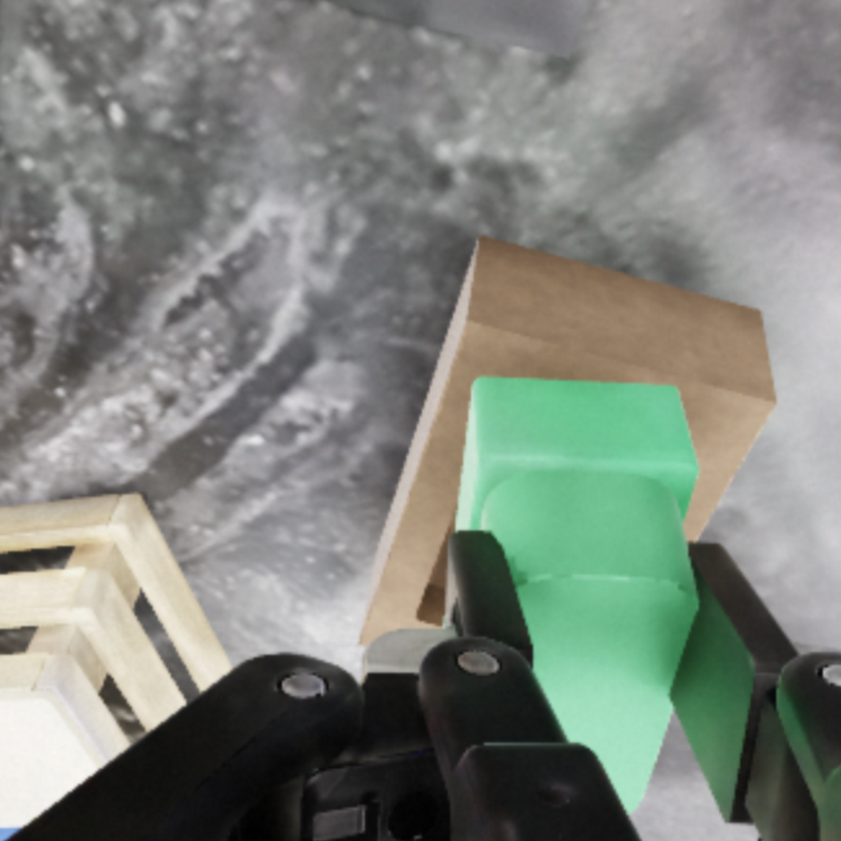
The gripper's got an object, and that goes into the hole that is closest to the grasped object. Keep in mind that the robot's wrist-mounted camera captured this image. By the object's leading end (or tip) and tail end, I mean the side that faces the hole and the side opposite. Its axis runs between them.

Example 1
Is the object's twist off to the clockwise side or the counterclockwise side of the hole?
counterclockwise

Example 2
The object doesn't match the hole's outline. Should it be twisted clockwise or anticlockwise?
clockwise

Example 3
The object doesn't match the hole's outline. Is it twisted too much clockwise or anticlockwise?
anticlockwise

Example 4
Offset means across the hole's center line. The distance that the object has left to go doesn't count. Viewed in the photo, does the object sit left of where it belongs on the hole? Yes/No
No

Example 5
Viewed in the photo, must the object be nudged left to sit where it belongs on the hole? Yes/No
Yes

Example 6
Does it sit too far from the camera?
No.

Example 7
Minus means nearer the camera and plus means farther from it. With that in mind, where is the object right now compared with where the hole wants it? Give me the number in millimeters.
-19.1 mm

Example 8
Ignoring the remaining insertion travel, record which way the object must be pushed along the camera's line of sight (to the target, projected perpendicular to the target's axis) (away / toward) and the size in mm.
Away, 19.1 mm

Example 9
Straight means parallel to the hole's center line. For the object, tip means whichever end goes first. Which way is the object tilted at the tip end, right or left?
Left
